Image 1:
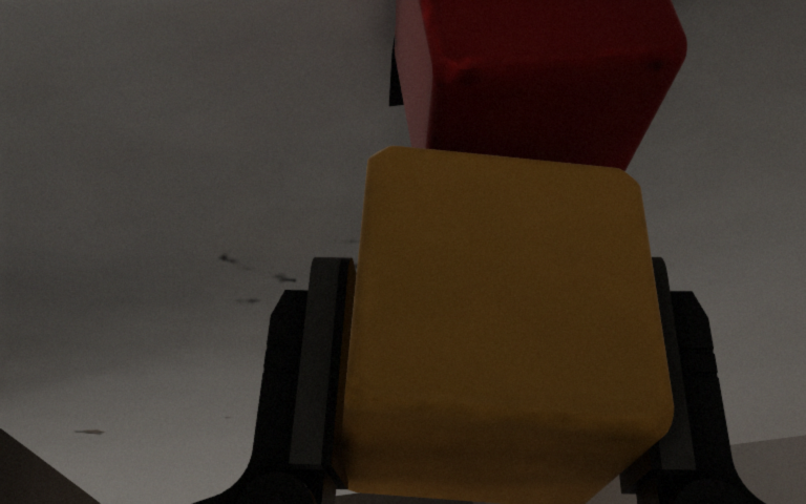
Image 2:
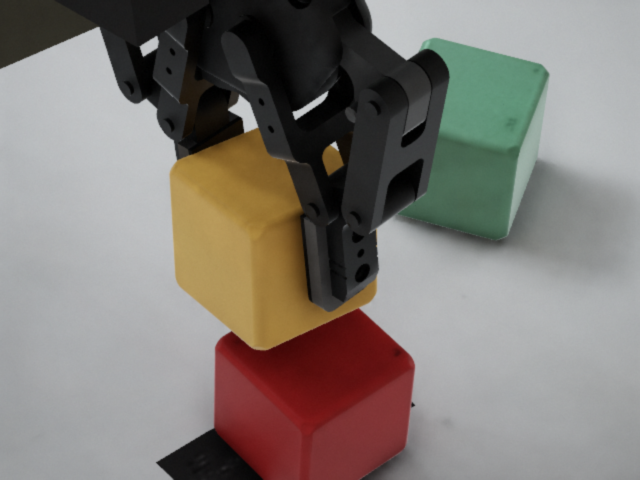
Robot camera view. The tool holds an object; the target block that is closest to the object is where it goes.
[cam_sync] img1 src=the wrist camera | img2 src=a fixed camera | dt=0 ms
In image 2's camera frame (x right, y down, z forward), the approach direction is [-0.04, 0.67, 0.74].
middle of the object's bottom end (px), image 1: (482, 228)
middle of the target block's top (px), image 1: (542, 138)
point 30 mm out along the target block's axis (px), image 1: (579, 269)
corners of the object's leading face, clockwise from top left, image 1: (371, 137), (640, 165), (566, 296), (358, 277)
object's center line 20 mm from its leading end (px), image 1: (483, 317)
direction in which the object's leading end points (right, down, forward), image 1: [0.05, -0.84, 0.54]
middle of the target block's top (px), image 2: (315, 349)
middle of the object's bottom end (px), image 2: (275, 293)
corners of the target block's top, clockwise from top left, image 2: (212, 339), (323, 272), (418, 359), (306, 430)
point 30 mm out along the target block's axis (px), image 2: (319, 288)
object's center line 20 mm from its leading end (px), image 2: (274, 242)
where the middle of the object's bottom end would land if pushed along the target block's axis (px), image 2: (274, 327)
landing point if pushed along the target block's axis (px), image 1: (467, 158)
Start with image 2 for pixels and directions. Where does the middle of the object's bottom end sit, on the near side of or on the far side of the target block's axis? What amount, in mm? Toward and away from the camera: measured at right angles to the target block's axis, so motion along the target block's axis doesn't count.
far side, 9 mm
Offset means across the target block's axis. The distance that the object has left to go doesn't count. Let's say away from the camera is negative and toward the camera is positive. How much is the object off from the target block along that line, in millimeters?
-9 mm
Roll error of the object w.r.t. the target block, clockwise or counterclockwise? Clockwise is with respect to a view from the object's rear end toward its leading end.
clockwise
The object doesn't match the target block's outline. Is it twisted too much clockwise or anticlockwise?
clockwise
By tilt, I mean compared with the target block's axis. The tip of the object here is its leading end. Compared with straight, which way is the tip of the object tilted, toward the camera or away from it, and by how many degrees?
Toward the camera, 12.2°
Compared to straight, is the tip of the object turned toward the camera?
Yes
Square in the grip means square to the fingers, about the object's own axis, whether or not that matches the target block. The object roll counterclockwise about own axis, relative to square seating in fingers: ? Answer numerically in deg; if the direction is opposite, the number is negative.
-8.2
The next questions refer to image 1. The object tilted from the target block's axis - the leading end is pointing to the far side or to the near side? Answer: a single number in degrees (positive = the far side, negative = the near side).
8.7
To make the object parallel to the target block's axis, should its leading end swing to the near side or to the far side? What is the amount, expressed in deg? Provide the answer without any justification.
near side, 8.7°
